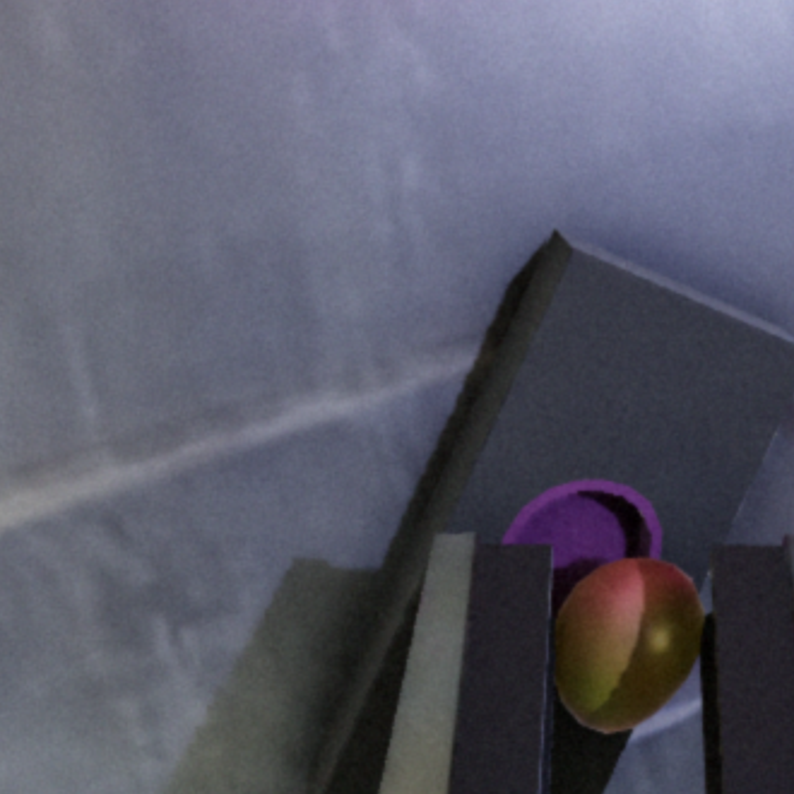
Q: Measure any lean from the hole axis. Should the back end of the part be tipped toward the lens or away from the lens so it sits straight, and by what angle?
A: Away from the lens, 4°
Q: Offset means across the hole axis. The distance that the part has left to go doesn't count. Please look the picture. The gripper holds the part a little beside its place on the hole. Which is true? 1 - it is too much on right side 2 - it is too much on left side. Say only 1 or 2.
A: 1
